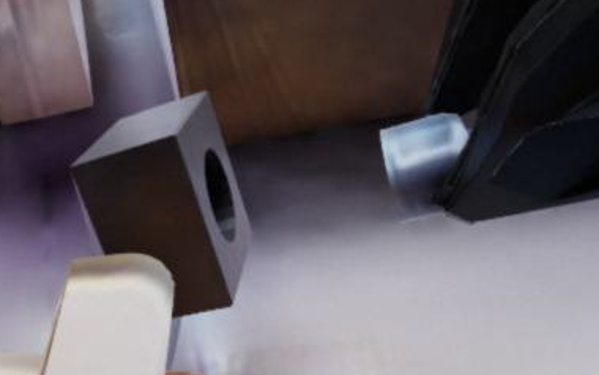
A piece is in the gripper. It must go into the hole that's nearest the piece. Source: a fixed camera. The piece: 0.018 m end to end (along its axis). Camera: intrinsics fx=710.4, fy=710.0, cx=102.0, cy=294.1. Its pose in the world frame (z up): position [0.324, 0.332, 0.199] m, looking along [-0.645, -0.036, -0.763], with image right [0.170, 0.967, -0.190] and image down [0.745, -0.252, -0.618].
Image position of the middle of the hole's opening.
(220, 195)
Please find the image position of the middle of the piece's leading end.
(389, 176)
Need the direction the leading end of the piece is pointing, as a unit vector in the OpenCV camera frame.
[-0.88, 0.20, 0.43]
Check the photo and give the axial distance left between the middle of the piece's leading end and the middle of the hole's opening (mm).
30.5 mm
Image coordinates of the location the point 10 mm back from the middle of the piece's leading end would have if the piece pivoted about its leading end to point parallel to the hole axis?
(450, 161)
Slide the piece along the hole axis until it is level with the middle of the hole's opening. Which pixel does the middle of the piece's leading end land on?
(227, 217)
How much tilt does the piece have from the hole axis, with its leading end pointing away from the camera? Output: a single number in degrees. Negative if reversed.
+1
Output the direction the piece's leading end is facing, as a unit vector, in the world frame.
[-0.27, -0.92, -0.29]
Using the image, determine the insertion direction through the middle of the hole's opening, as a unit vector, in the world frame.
[-0.27, -0.92, -0.27]
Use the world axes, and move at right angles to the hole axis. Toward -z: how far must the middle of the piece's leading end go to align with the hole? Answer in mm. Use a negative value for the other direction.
-4.0
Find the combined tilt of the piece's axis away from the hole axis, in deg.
1°
